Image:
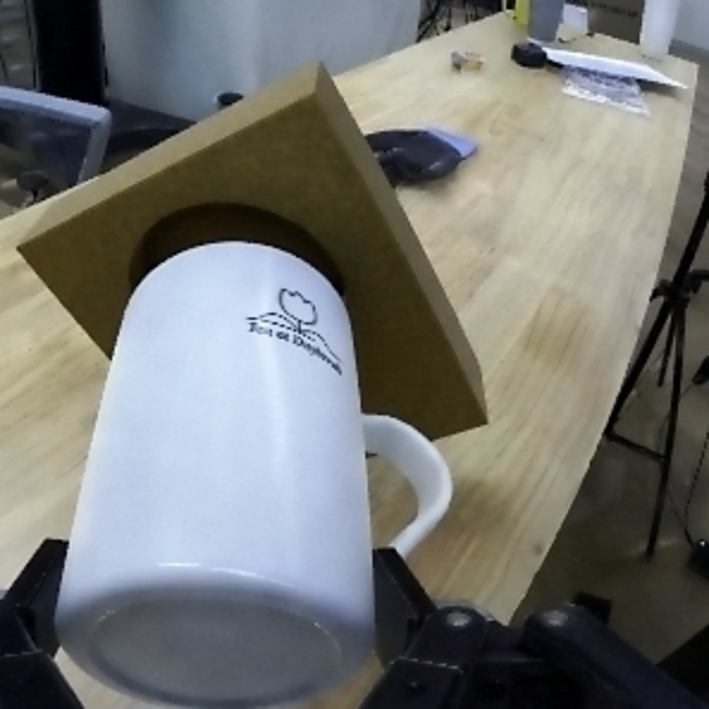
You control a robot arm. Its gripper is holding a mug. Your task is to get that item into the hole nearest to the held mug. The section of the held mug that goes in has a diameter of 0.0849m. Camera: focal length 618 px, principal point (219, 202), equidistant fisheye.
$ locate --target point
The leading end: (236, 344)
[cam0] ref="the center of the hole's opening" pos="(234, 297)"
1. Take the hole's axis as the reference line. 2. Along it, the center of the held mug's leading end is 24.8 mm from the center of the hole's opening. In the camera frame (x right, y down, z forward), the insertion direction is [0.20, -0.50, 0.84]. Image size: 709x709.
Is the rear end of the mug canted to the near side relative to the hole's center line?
Yes
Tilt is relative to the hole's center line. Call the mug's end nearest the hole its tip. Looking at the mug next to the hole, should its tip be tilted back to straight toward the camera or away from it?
Its tip should be tilted back toward the camera.
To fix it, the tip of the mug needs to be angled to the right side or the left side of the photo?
It needs to be angled to the right side.
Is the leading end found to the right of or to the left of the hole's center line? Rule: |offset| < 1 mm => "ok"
Right
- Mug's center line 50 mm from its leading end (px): (230, 433)
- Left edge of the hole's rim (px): (129, 267)
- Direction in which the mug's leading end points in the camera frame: [0.06, -0.34, 0.94]
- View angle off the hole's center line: 40.5 deg
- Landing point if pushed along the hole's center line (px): (247, 302)
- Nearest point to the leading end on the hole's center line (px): (222, 339)
